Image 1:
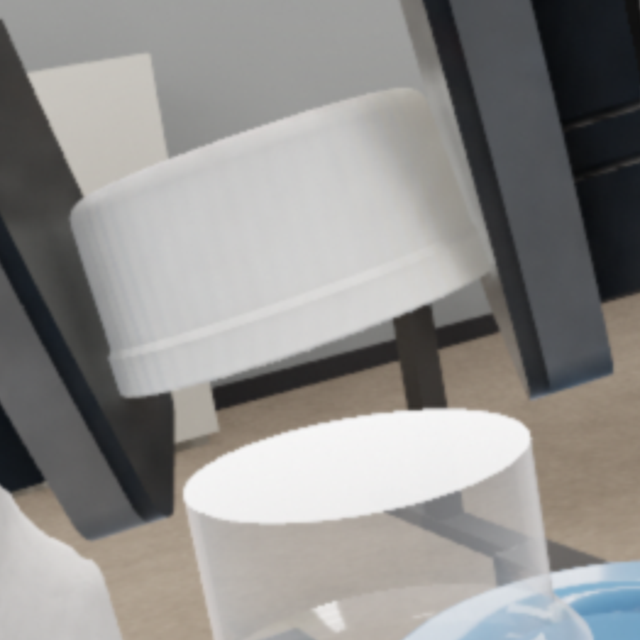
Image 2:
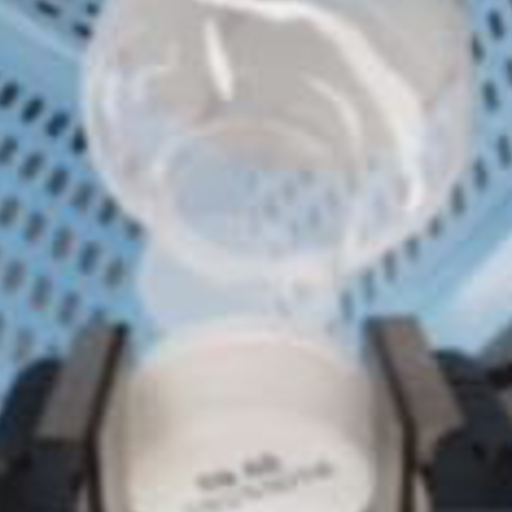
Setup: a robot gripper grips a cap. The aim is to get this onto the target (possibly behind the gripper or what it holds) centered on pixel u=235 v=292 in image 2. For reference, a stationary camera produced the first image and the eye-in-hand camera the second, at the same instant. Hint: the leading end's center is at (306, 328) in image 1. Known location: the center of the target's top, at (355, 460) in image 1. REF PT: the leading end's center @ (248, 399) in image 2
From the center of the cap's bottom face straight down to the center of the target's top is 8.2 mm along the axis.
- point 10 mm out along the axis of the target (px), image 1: (331, 322)
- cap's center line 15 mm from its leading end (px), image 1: (242, 145)
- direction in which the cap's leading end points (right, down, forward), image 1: [0.32, 0.94, 0.10]
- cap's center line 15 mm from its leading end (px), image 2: (251, 496)
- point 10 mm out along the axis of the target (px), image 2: (223, 348)
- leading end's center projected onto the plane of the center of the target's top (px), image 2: (256, 353)
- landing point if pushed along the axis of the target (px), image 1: (324, 429)
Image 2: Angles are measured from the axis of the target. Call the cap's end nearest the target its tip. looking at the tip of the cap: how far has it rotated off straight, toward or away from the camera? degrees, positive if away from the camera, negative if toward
-2°
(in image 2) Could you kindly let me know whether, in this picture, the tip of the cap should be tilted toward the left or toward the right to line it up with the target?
The tip should be tilted toward the right.
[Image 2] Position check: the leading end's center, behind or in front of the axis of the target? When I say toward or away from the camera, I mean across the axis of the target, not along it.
behind
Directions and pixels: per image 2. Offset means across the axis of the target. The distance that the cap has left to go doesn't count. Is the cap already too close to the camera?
No
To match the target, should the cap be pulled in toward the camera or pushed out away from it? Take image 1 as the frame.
Pulled in
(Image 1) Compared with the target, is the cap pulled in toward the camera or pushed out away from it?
Pushed out
